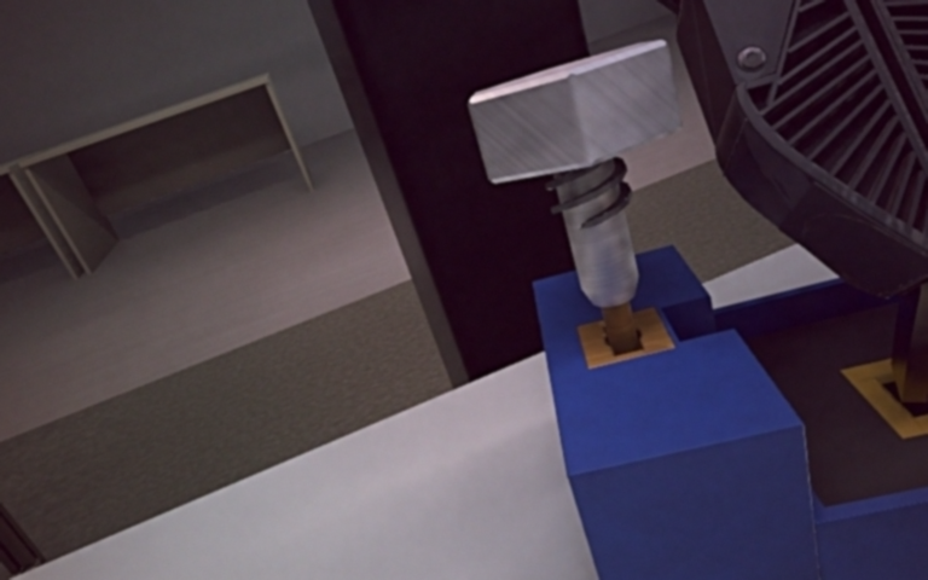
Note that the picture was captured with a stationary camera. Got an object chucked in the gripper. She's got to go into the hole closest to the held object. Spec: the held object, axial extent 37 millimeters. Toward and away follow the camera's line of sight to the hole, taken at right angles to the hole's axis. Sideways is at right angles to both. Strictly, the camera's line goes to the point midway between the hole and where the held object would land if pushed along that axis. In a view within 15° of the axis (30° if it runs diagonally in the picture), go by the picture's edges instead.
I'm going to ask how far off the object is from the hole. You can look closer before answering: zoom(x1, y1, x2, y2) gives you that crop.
zoom(658, 180, 928, 450)
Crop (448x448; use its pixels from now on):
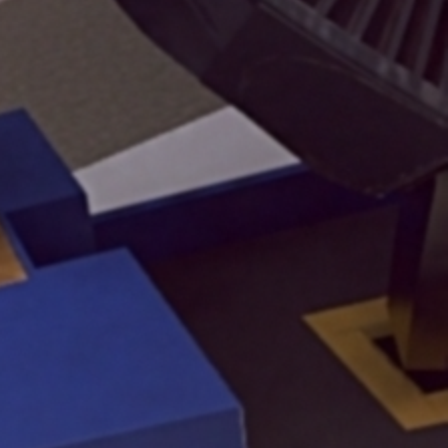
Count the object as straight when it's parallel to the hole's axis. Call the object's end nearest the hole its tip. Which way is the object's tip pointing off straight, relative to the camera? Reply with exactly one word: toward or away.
away
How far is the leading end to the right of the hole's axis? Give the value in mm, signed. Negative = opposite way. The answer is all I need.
-0.5
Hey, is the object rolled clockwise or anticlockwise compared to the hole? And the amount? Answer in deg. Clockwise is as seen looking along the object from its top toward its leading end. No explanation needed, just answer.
19° clockwise
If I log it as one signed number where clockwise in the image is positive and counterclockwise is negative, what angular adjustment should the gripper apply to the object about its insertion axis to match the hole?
-19°
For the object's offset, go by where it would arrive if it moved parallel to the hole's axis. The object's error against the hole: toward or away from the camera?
Toward
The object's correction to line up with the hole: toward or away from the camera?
Away
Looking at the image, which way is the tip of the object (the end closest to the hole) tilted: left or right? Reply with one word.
left
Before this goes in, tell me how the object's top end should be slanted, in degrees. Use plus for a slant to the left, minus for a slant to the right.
+4°
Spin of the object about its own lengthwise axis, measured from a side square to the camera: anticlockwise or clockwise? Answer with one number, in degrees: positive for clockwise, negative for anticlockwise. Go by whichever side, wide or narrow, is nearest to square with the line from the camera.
-14
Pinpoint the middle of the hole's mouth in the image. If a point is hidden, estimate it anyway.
[419, 352]
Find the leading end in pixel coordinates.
[414, 336]
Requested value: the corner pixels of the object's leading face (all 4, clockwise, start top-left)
[385, 306], [425, 305], [445, 369], [403, 369]
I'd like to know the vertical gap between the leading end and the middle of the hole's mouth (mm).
4.9
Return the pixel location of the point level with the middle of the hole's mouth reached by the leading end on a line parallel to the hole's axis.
[415, 366]
